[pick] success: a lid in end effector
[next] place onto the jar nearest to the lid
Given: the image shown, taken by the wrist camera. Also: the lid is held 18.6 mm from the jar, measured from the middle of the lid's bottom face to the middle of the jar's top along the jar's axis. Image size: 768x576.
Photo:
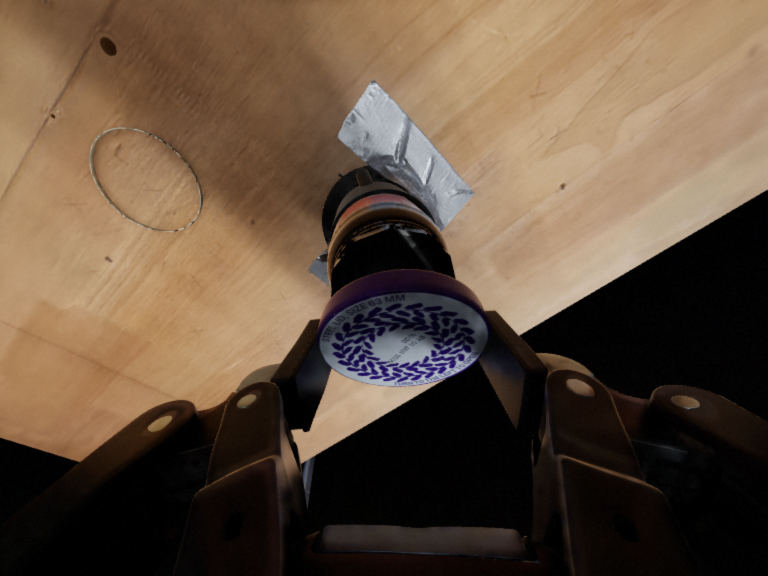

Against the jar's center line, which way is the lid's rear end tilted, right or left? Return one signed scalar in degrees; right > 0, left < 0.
-7.1
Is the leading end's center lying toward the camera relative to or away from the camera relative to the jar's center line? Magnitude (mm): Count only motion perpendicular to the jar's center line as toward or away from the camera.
Away, 7.8 mm
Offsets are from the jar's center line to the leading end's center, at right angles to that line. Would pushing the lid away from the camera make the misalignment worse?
Yes
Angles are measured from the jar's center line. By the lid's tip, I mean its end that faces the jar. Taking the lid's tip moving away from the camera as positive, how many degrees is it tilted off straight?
-14.3°
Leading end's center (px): (401, 329)
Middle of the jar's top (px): (394, 291)
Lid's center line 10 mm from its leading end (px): (403, 350)
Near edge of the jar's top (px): (379, 230)
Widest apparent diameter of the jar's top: 127 px
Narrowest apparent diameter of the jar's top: 110 px
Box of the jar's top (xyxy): [331, 229, 456, 339]
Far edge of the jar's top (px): (406, 338)
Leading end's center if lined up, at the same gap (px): (400, 314)
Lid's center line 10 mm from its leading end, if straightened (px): (405, 346)
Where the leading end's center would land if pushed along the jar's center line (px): (395, 305)
